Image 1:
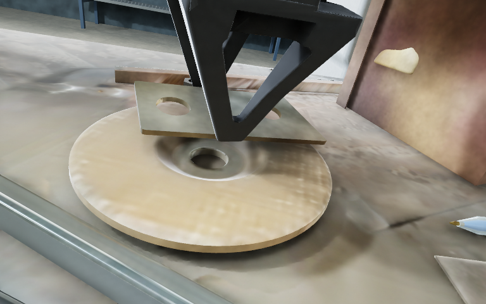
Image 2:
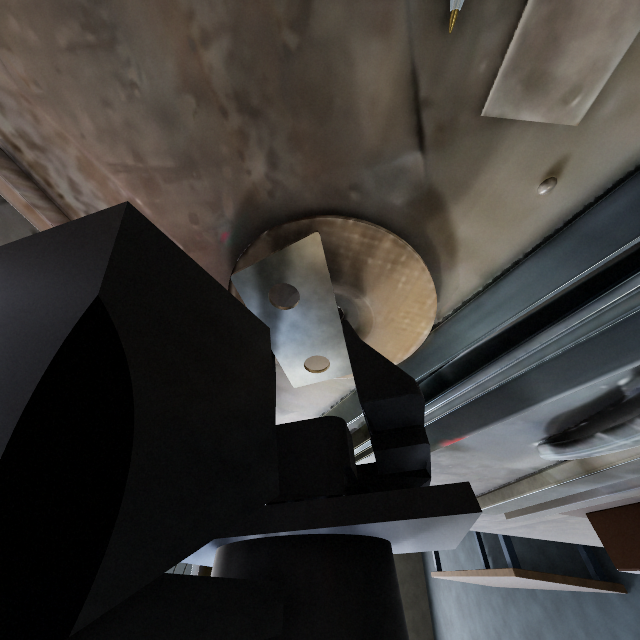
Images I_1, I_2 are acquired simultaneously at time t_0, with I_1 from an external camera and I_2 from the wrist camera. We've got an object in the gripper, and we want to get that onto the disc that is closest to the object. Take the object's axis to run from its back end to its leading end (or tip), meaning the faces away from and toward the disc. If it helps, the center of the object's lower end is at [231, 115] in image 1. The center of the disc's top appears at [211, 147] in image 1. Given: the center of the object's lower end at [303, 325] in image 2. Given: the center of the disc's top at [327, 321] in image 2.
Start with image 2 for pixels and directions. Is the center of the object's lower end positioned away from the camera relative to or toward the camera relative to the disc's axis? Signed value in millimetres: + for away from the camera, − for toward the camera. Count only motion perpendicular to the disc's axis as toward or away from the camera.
-8

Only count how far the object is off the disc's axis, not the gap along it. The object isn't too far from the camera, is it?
No, it isn't.

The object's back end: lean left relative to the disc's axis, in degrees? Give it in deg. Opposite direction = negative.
-8

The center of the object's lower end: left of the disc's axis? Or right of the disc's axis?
left

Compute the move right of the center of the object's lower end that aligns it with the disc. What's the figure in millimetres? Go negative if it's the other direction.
+16

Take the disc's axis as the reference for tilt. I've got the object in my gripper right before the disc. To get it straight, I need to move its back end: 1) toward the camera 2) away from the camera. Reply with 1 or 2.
2
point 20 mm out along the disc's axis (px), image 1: [215, 116]
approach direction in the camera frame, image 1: [-0.17, 0.85, 0.49]
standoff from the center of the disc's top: 16 mm
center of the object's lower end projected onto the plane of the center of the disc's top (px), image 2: [306, 310]
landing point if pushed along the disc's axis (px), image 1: [227, 138]
